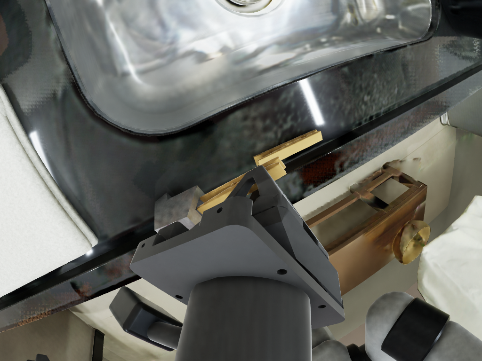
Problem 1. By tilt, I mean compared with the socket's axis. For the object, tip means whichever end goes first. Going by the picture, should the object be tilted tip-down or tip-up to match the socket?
tip-up
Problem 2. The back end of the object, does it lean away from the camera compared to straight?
No
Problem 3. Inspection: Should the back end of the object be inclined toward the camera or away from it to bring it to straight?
The back end should be inclined 3° away from the camera.
